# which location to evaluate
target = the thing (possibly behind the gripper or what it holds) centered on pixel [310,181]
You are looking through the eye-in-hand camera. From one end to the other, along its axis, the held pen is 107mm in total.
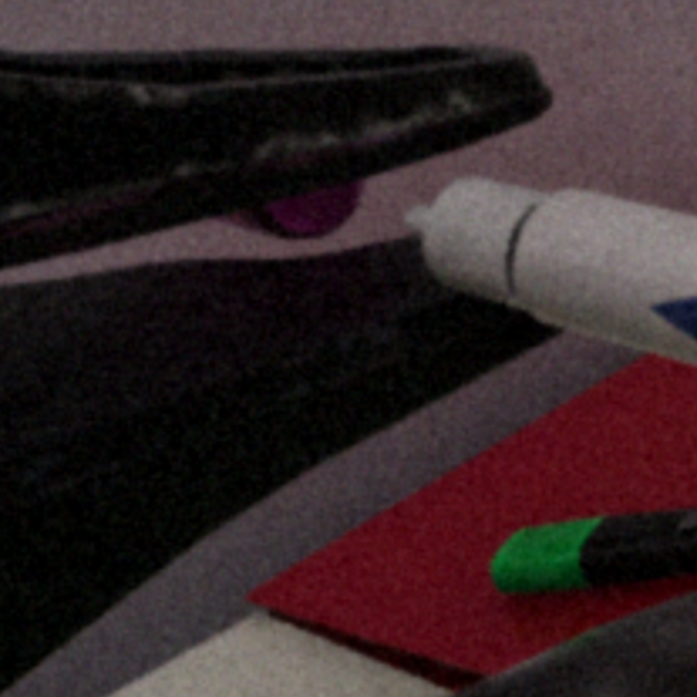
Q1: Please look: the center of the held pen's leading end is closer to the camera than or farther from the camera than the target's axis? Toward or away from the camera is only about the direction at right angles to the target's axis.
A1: Closer

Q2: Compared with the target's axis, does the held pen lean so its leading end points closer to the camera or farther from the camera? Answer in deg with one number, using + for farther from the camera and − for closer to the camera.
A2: -13

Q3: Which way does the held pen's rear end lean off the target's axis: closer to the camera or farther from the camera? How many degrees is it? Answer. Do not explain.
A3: 13° farther

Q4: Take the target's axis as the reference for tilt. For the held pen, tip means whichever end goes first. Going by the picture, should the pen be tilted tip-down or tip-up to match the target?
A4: tip-down

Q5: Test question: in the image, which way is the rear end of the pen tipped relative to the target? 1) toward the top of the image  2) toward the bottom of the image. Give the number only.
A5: 2
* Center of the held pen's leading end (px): [409, 218]
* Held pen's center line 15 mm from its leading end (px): [569, 259]
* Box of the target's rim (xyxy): [260, 130, 358, 231]
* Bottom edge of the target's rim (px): [298, 231]
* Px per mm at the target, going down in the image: 11.5
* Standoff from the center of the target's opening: 30 mm
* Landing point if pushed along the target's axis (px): [218, 177]
